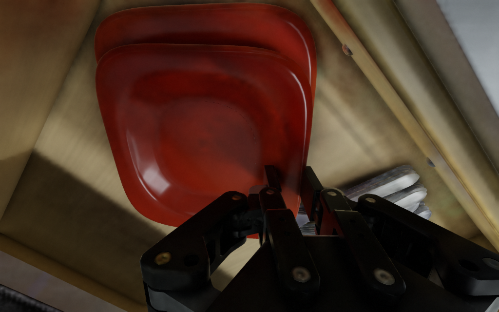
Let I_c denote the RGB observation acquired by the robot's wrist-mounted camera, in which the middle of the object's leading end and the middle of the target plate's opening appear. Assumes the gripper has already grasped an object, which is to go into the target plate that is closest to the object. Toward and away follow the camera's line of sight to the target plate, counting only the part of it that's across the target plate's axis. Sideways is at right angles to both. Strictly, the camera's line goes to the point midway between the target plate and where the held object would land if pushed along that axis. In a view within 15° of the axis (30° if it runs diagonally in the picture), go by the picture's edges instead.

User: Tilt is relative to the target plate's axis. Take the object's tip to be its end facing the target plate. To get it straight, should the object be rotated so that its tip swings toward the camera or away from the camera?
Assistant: Toward the camera
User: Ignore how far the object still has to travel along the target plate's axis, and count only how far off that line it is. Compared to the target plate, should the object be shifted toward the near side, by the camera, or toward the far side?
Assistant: Toward the near side, 13.8 mm.
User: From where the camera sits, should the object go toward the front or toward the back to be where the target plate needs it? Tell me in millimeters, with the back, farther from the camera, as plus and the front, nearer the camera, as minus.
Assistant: -13.8 mm
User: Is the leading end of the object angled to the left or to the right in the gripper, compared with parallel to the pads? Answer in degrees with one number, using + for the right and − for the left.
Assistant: +11
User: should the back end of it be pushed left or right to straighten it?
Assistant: right
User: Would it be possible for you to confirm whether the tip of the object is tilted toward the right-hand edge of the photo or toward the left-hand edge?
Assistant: It is tilted toward the right-hand edge.
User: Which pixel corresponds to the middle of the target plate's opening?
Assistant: (207, 125)
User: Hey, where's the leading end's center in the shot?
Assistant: (207, 150)
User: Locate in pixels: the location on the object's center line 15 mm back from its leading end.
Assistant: (200, 159)
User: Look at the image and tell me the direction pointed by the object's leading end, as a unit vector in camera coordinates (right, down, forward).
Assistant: [0.19, -0.46, 0.87]
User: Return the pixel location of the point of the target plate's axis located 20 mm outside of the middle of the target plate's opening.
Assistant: (200, 138)
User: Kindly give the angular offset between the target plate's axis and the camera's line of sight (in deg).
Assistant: 32°
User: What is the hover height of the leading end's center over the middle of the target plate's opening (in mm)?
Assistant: 10.0 mm
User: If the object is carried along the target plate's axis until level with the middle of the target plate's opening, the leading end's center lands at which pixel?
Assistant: (210, 143)
